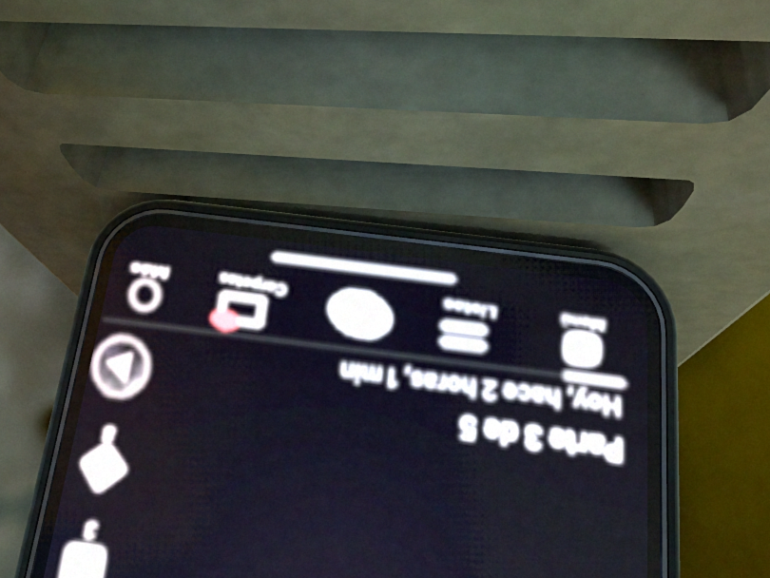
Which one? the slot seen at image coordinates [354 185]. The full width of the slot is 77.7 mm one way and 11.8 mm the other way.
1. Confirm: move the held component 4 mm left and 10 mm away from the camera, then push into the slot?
Not yet. That move goes the wrong way. Swing the held component's tail end 11° towards the camera, pivoting on its leading end. Twist it 5° counterclockwise, as seen from its tail end. Shift the held component 4 mm left and 10 mm towards the camera. Then guide it straight in.
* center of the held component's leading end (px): (378, 229)
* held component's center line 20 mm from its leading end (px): (361, 375)
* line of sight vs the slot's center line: 60°
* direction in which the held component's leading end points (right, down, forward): [0.14, -0.95, 0.27]
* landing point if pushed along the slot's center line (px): (378, 223)
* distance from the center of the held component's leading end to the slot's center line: 10 mm
